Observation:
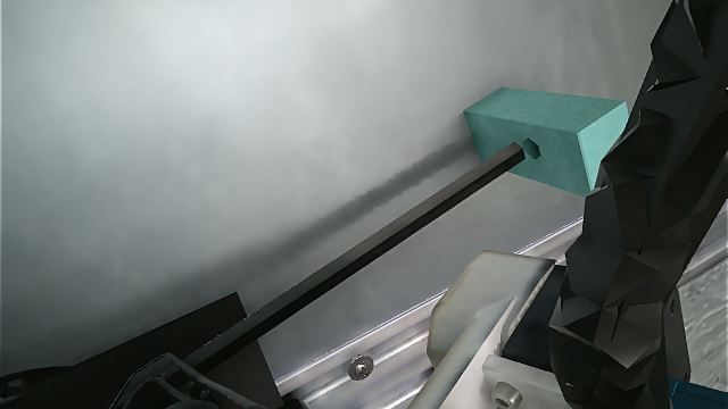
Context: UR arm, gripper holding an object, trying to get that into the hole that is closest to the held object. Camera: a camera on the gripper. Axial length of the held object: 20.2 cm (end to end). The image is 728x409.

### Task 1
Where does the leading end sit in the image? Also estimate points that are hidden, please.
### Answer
(517, 151)
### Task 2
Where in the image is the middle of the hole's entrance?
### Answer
(531, 148)
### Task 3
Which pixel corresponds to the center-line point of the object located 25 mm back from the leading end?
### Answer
(467, 184)
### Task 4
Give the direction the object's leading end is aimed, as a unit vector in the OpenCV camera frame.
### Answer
[0.82, -0.52, 0.25]
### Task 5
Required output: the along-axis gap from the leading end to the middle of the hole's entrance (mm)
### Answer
5 mm
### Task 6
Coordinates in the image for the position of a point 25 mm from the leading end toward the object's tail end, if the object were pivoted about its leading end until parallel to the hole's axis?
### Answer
(467, 184)
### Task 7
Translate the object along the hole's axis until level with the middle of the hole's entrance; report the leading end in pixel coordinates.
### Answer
(526, 145)
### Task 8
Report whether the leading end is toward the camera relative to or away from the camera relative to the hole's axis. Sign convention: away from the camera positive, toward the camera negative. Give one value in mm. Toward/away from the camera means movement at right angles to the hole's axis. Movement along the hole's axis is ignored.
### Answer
2
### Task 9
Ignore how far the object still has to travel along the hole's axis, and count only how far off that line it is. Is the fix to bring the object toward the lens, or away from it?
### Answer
Toward the lens, 2 mm.
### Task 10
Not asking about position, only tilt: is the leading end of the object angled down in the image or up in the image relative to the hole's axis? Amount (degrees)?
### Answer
Up, 0.4°
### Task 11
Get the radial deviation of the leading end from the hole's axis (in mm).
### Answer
3 mm
